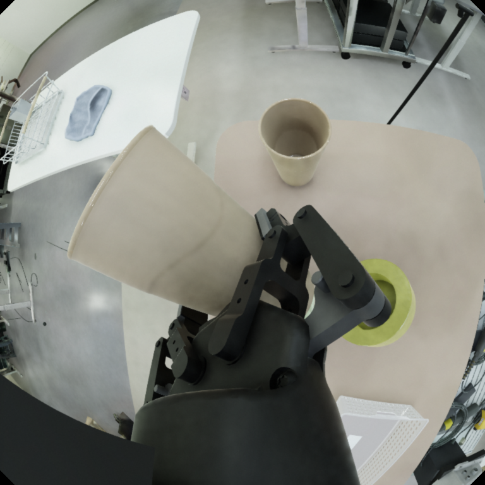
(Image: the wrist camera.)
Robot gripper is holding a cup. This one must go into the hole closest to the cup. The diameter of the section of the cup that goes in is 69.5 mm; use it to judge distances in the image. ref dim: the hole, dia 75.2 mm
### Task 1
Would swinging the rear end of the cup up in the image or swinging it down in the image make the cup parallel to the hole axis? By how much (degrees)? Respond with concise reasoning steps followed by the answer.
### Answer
Leading end at (282, 297)
50 mm back along its center line: (242, 273)
If it were straight, that would be at (241, 280)
The difference has a component of 6.1 px up in the image
At about 1.35 px/mm, that's 6.1 / 1.35 = 4.5 mm
Its rear end leans asin(4.5 / 50) = 5° that way, so its leading end points down in the image
Answer: 5° down

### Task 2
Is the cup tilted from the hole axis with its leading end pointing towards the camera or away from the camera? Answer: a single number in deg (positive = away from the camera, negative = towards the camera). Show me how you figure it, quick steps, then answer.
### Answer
Leading end at (282, 297)
50 mm back along its center line: (242, 273)
If it were straight, that would be at (241, 280)
The difference has a component of 2.2 px away from the camera
At about 0.85 px/mm, that's 2.2 / 0.85 = 2.6 mm
Its rear end leans asin(2.6 / 50) = 3° that way, so its leading end points towards the camera
Answer: -3

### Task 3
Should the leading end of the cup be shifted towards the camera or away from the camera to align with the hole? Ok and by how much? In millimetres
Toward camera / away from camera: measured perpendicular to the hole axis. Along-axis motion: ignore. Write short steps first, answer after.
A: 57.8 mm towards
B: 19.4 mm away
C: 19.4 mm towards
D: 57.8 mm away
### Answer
Leading end at (282, 297), hole at (368, 300)
Gap along the axis ≈ 137.6 mm
Pushed straight in, it lands at (344, 320)
Its miss has a component of 13.0 px away from the camera
Scale that way ≈ 0.67 px/mm
Offset = 13.0 / 0.67 = 19.4 mm
Answer: C
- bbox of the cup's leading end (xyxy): [255, 263, 315, 332]
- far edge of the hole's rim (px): (346, 290)
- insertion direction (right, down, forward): [0.72, 0.40, 0.56]
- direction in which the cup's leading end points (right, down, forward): [0.70, 0.49, 0.51]
